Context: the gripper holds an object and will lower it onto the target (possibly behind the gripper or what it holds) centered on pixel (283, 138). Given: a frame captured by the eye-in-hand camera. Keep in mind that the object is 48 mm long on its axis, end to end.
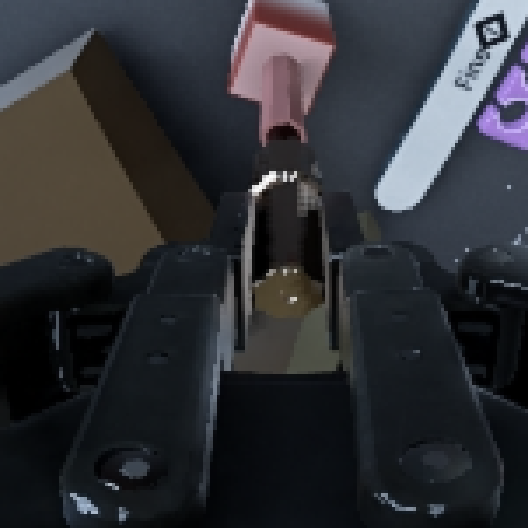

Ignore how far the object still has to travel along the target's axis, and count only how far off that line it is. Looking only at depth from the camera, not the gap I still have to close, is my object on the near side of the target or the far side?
It's on the near side.
